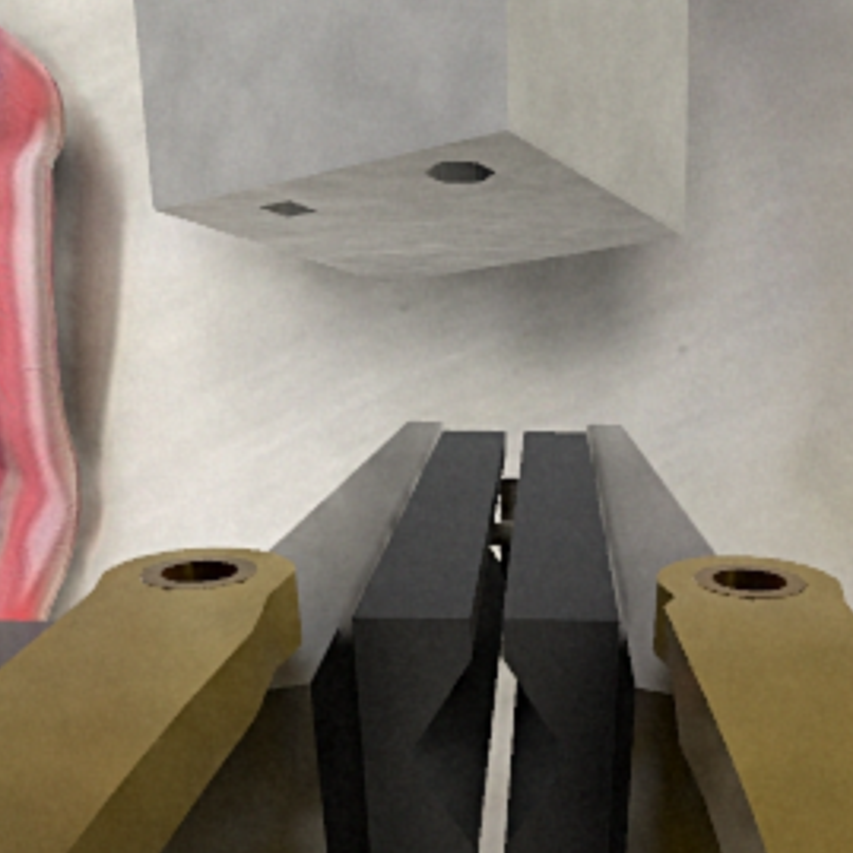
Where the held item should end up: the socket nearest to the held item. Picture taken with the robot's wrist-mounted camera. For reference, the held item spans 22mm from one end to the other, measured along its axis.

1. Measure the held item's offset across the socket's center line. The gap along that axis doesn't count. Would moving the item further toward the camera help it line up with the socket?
No
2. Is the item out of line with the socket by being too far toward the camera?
Yes
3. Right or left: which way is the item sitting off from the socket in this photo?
right
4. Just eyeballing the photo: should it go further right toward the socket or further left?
It should go further left.
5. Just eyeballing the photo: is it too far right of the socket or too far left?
It's too far right.
